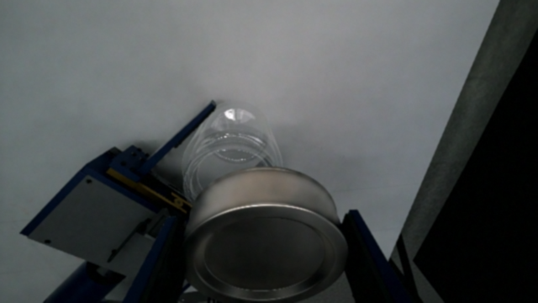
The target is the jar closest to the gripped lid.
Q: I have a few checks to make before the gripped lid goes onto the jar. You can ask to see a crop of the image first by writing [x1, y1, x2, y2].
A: [170, 73, 400, 303]
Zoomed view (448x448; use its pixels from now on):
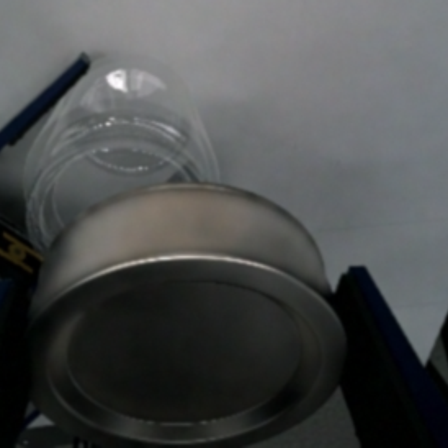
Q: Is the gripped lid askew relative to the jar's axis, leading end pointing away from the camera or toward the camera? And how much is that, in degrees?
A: toward, 2 degrees
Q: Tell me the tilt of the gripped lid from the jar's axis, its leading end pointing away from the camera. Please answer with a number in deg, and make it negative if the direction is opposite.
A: -2
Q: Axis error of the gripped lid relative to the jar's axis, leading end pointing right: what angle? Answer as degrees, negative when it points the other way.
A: +4
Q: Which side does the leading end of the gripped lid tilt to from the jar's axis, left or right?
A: right
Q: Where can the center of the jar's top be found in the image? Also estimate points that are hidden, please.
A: (122, 228)
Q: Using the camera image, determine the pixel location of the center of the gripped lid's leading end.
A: (184, 297)
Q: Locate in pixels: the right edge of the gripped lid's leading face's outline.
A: (320, 297)
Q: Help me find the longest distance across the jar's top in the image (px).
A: 186 px
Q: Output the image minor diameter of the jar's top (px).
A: 147 px
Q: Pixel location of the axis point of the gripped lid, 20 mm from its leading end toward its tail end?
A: (185, 375)
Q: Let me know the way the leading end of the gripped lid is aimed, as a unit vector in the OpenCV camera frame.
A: [-0.04, -0.48, 0.88]
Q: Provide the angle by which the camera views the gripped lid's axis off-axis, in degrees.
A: 50 degrees
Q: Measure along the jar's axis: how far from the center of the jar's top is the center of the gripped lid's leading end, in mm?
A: 30.7 mm
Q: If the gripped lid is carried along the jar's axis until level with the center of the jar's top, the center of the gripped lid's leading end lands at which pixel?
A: (175, 225)
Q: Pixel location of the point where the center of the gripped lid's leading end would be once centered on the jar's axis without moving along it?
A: (115, 304)
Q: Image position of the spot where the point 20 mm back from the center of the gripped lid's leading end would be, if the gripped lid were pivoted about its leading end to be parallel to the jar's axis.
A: (192, 372)
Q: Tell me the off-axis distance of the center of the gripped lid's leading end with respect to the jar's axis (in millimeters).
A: 17.8 mm
